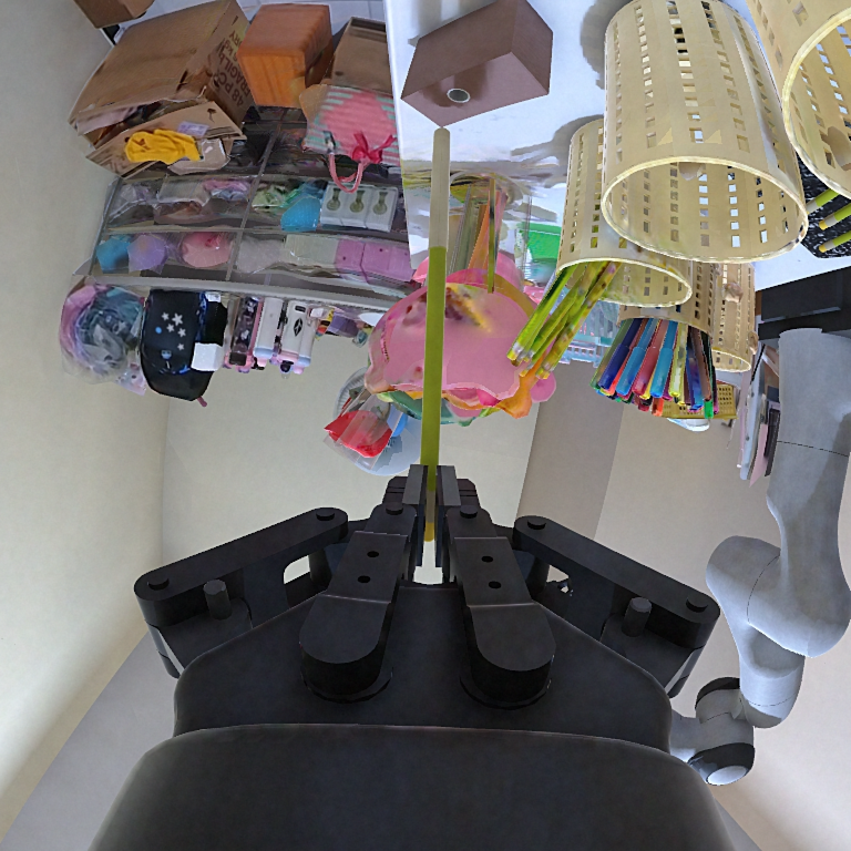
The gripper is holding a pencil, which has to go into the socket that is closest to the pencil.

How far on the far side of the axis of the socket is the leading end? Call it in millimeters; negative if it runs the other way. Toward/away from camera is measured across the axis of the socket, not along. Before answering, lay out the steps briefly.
Leading end at (442, 130), socket at (458, 95)
Gap along the axis ≈ 18.8 mm
Pushed straight in, it lands at (448, 101)
Its miss has a component of 8.2 px further from the camera
Scale that way ≈ 1.27 px/mm
Offset = 8.2 / 1.27 = 6.5 mm
So: 6.5
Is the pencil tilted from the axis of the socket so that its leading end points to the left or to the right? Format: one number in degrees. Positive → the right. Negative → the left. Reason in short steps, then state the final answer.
Leading end at (442, 130)
50 mm back along its center line: (438, 221)
If it were straight, that would be at (422, 224)
The difference has a component of 15.8 px to the right
At about 2.44 px/mm, that's 15.8 / 2.44 = 6.5 mm
Its rear end leans asin(6.5 / 50) = 7° that way, so its leading end points to the left
So: -7
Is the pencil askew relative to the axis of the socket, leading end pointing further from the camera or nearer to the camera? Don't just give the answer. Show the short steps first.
If it were straight, the pencil would be seen about 54° from end-on
It's seen about 49° from end-on
Its rear end leans 54 - 49 = 5° nearer to the camera, so its leading end points further from the camera
So: Further
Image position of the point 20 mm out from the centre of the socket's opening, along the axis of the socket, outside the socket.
(451, 126)
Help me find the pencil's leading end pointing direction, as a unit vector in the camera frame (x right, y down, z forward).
[0.04, -1.00, 0.00]
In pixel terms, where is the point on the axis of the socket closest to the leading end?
(452, 124)
